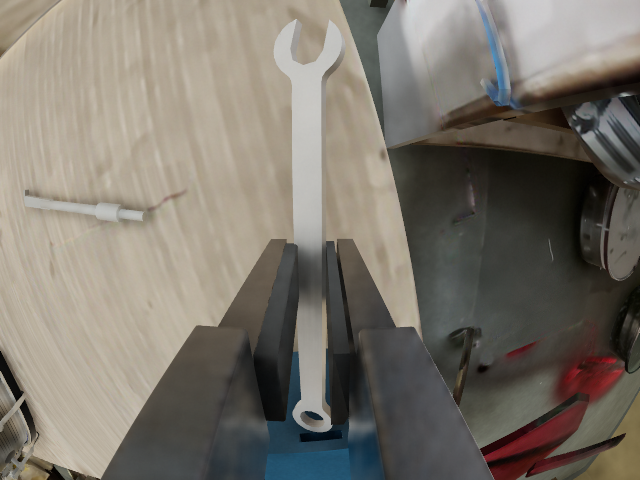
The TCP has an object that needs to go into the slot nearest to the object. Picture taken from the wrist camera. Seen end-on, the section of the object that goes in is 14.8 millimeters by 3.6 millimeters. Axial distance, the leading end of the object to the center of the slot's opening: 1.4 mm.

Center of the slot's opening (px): (320, 436)
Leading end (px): (314, 427)
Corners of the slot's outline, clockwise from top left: (299, 433), (341, 429), (342, 438), (299, 442)
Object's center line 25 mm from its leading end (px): (312, 381)
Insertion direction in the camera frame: [0.11, 0.97, 0.22]
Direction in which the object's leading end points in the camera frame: [0.01, 0.96, 0.27]
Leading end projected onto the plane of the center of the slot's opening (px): (314, 430)
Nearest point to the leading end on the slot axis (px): (320, 434)

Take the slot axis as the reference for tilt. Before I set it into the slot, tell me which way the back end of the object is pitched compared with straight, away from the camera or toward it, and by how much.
Toward the camera by 4°

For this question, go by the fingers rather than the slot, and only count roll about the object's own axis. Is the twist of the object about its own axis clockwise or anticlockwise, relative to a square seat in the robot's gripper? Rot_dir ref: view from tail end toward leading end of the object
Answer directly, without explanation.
Clockwise

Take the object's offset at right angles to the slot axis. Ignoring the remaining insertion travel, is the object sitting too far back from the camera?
Yes.

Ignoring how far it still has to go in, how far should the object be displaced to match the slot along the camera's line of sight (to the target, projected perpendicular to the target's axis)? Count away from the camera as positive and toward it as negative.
-3.6 mm

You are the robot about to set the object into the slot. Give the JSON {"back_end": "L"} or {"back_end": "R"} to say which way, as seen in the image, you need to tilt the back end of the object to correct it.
{"back_end": "L"}

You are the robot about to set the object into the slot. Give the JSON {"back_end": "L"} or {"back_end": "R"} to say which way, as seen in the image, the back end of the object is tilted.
{"back_end": "R"}

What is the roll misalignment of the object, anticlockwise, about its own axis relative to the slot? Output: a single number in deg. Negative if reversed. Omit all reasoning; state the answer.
-21

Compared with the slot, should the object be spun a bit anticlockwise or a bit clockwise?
anticlockwise
